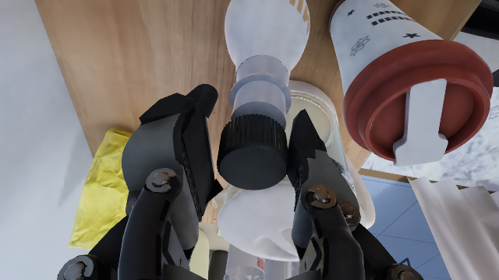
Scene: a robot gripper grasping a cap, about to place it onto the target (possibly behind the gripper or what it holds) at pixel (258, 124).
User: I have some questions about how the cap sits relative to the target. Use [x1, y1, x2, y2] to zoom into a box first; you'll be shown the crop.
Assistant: [200, 70, 330, 200]
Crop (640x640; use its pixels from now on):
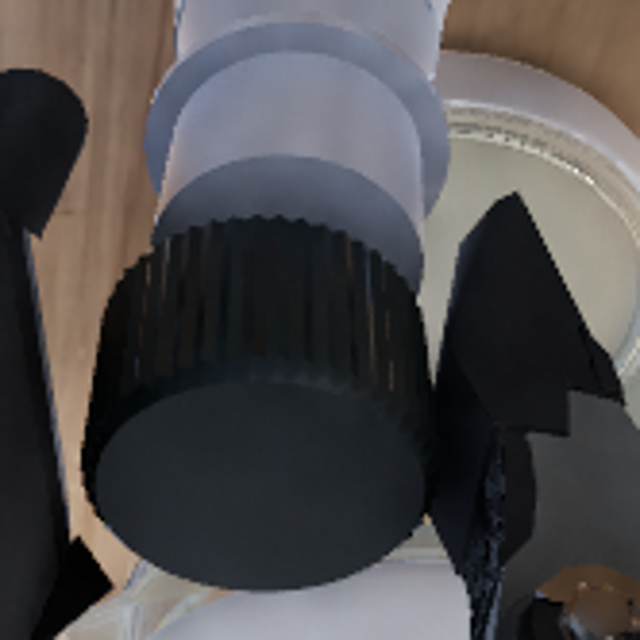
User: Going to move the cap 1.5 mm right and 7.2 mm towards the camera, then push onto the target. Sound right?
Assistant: No. Swing the cap's back end 3° left, pivoting on its leading end. Then make that move, and push it straight on.
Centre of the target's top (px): (285, 267)
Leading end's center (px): (262, 341)
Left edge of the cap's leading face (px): (101, 331)
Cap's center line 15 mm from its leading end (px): (260, 456)
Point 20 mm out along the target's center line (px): (271, 420)
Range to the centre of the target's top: 12.3 cm
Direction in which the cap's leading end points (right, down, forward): [0.03, -0.69, 0.72]
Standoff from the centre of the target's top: 2.8 mm
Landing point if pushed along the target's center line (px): (264, 321)
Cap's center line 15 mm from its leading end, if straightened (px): (250, 455)
